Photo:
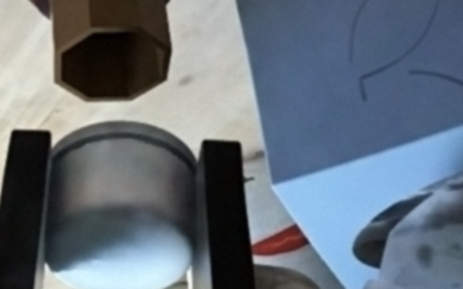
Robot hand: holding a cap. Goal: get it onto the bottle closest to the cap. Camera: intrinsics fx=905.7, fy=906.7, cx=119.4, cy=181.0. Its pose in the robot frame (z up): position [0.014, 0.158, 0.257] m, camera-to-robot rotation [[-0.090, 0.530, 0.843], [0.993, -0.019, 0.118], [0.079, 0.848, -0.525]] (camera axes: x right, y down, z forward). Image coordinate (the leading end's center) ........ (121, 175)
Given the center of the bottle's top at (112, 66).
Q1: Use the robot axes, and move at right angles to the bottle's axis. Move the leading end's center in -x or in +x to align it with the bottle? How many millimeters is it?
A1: 7 mm -x
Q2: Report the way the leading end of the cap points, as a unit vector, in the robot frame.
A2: [0.16, 0.11, -0.98]
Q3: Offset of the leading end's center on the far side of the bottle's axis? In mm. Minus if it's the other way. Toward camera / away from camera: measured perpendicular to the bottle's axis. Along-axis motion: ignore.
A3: 7
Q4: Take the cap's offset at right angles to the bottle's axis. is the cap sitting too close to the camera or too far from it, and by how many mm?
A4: too far from the camera, 7 mm
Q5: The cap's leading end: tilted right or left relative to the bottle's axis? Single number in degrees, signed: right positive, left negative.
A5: 5
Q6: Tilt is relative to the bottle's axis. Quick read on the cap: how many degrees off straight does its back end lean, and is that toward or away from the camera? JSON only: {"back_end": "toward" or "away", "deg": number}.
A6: {"back_end": "toward", "deg": 10}
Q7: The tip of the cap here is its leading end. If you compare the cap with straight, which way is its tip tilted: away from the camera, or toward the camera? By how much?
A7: Away from the camera, 10 degrees
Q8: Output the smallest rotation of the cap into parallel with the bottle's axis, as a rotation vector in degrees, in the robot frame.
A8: [-6, 9, 0]
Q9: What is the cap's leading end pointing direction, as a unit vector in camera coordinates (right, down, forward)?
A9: [0.02, -0.75, 0.66]
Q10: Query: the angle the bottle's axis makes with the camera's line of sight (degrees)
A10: 51
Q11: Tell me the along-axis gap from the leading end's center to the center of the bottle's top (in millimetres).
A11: 21
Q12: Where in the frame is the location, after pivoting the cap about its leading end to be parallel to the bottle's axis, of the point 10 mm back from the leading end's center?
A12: (125, 220)
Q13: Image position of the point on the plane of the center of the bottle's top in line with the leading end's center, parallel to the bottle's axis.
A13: (112, 87)
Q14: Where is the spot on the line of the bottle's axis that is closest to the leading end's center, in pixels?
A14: (120, 156)
